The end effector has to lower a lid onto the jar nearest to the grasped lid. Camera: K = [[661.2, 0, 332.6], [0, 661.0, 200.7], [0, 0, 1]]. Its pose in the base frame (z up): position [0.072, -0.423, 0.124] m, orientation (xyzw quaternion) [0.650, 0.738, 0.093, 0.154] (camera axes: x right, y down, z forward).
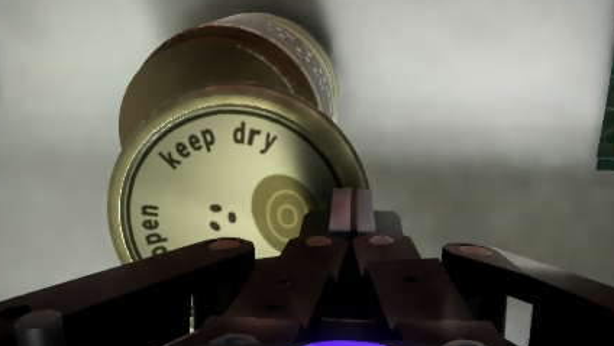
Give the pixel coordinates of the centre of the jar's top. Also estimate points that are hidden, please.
(210, 138)
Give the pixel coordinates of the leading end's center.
(242, 211)
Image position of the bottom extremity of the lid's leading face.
(246, 329)
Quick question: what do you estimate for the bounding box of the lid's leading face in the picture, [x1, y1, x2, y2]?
[114, 81, 371, 328]
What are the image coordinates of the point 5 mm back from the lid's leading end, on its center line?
(238, 216)
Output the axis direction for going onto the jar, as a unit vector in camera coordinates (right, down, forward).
[0.11, -0.34, 0.94]
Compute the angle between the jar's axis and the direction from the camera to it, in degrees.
21.9 degrees
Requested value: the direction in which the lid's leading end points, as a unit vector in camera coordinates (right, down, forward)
[0.05, -0.28, 0.96]
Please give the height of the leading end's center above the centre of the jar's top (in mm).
47 mm
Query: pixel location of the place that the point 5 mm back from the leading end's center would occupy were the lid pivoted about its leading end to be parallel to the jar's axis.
(237, 218)
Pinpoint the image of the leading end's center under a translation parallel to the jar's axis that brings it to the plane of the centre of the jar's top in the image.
(273, 164)
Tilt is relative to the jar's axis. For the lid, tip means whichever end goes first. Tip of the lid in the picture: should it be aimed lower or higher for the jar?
higher
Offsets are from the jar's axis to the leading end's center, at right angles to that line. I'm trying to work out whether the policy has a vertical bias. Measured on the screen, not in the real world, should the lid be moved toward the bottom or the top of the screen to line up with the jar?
Top
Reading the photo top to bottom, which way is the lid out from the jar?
Toward the bottom
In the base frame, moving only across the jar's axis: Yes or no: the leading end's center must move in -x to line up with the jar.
Yes
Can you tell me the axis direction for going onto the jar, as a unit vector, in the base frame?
[0.00, 0.00, -1.00]
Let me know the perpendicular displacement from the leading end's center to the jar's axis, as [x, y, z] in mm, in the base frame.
[-6.2, -22.6, 0.0]
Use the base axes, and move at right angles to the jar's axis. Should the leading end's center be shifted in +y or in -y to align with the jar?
-y
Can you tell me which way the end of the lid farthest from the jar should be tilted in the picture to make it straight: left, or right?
Left
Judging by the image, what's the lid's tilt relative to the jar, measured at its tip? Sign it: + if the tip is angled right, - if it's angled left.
-3.1°
